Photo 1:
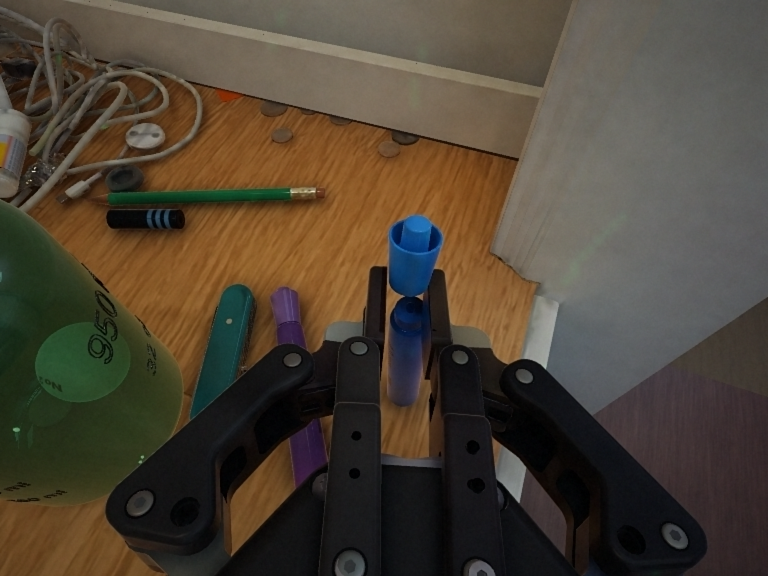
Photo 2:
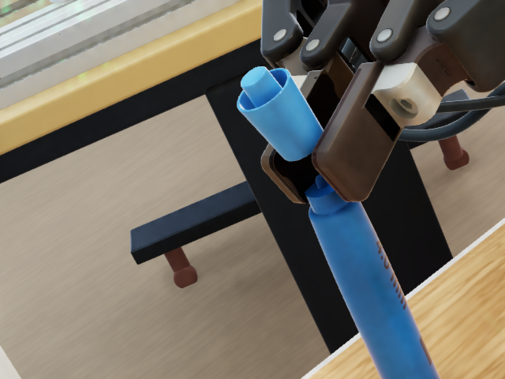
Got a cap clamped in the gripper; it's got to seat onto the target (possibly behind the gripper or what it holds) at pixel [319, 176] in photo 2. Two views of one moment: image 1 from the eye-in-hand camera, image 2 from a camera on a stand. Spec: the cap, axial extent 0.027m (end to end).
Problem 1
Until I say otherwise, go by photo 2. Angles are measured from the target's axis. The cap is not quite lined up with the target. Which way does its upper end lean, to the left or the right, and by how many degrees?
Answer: To the left, 11°
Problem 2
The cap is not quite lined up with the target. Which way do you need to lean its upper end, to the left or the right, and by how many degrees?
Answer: To the right, 11°
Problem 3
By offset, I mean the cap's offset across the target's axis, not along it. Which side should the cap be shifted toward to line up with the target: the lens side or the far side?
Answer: the far side
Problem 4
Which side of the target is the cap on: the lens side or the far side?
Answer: the lens side
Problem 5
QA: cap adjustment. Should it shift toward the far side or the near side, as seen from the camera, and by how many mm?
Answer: Far side, 2 mm
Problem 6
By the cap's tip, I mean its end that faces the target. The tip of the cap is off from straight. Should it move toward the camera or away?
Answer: toward
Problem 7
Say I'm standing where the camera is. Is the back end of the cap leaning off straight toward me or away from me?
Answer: Toward
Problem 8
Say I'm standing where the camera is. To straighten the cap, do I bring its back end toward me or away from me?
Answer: Away
